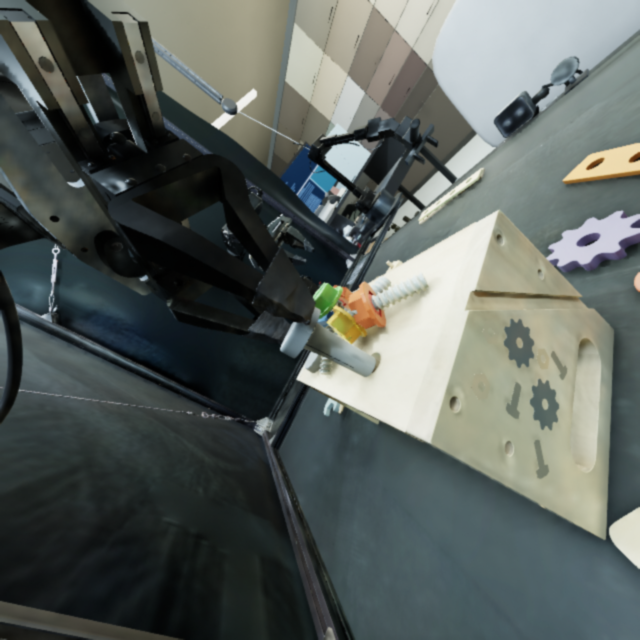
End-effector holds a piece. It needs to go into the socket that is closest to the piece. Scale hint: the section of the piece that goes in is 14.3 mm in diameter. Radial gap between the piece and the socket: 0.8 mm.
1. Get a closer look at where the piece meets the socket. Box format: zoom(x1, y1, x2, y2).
zoom(300, 310, 420, 430)
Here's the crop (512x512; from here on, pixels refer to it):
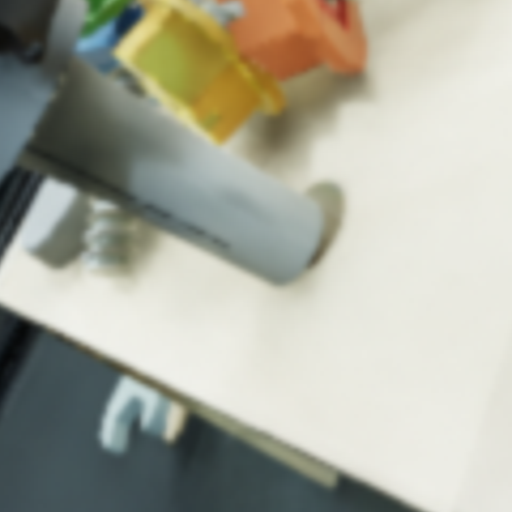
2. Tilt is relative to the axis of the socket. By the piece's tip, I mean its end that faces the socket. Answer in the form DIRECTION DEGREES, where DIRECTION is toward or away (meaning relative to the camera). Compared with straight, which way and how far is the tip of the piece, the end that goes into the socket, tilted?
toward 3
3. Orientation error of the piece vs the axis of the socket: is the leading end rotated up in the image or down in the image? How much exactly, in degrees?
3° up
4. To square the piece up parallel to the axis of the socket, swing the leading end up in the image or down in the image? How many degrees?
3° down
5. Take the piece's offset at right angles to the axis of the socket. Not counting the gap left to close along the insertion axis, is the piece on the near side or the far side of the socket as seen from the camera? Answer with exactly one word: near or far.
near
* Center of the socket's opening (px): (306, 227)
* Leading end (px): (295, 244)
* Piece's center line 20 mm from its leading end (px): (181, 183)
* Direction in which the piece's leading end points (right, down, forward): [0.86, 0.48, 0.17]
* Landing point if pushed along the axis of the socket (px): (304, 249)
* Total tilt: 4°
